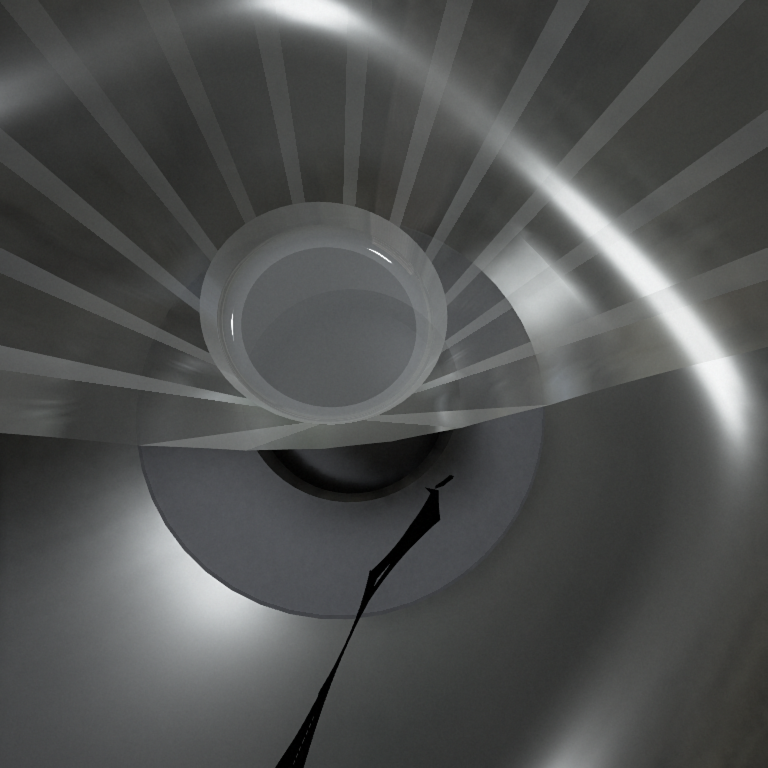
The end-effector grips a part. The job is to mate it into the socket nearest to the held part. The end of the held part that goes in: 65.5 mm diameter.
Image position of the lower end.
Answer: (333, 322)
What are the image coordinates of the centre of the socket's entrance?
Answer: (354, 386)
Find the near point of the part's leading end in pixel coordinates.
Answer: (347, 417)
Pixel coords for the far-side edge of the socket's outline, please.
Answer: (339, 289)
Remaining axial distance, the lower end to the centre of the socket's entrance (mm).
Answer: Can't tell exactly from nearly end-on: probably 0 to 7 mm. A look from the side would help.
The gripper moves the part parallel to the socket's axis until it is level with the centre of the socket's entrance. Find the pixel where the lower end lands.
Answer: (334, 325)
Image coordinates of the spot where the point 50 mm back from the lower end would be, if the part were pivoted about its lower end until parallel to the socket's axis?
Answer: (300, 161)
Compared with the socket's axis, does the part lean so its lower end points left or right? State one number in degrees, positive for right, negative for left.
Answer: -4
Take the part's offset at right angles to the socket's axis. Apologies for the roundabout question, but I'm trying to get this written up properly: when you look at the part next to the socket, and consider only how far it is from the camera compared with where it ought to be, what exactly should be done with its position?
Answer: Move it closer to the camera
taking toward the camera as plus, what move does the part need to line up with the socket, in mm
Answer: +21 mm
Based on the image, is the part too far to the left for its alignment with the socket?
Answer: Yes
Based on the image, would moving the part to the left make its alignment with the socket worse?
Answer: Yes
